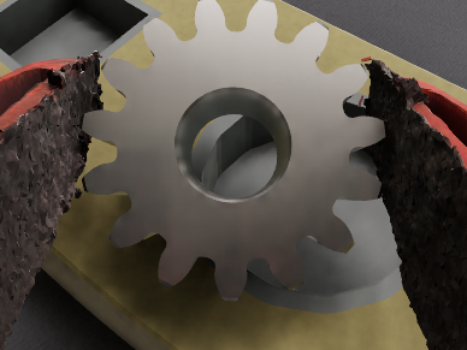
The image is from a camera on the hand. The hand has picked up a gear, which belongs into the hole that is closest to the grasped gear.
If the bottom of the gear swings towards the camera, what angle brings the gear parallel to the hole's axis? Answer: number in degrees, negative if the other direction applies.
+29.3
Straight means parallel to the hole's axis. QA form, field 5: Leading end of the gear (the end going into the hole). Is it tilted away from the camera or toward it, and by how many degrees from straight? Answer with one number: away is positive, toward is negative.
29.3°
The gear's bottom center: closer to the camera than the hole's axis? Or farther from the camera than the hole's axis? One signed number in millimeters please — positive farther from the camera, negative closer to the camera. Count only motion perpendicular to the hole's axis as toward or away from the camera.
-2.5
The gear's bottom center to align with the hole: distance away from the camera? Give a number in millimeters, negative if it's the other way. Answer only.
+2.5
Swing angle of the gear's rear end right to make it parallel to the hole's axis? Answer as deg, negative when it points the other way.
-3.7
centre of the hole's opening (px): [318, 185]
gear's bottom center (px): [234, 156]
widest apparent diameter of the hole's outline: 231 px
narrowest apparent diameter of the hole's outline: 195 px
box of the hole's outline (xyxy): [202, 97, 431, 292]
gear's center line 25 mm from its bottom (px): [233, 144]
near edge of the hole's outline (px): [310, 294]
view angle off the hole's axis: 31.1°
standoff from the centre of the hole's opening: 11.2 mm
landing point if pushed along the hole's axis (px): [234, 187]
